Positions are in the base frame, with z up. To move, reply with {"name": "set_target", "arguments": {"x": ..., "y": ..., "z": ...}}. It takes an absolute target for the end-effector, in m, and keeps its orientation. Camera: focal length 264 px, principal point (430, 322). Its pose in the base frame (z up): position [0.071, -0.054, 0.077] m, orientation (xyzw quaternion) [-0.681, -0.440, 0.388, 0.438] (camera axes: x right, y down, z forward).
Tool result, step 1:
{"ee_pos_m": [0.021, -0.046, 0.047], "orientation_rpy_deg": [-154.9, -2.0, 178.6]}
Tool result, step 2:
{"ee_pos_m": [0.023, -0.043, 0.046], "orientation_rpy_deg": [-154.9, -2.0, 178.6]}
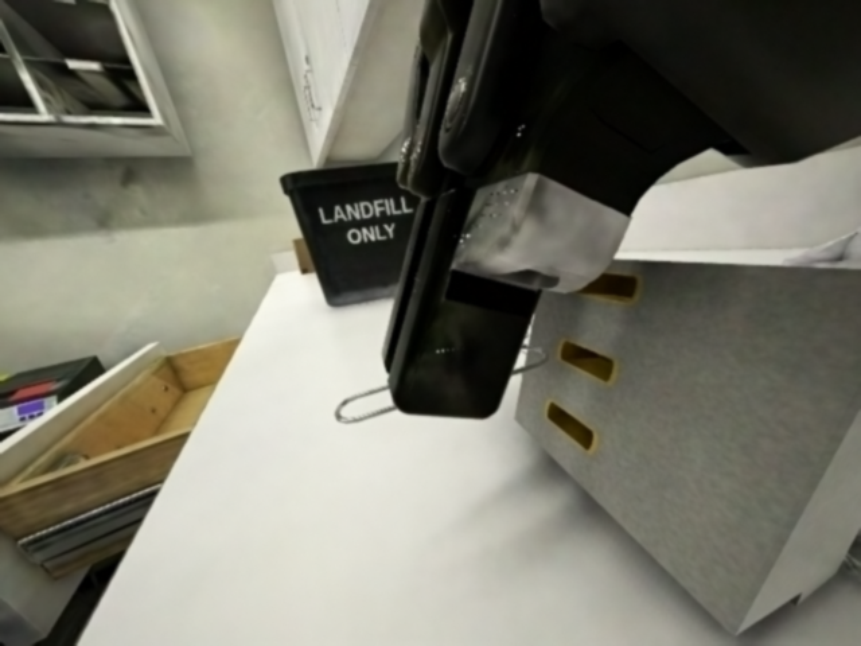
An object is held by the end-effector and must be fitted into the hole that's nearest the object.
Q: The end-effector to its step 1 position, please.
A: {"name": "set_target", "arguments": {"x": 0.021, "y": -0.046, "z": 0.047}}
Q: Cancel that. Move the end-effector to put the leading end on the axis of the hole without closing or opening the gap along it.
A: {"name": "set_target", "arguments": {"x": 0.024, "y": -0.044, "z": 0.043}}
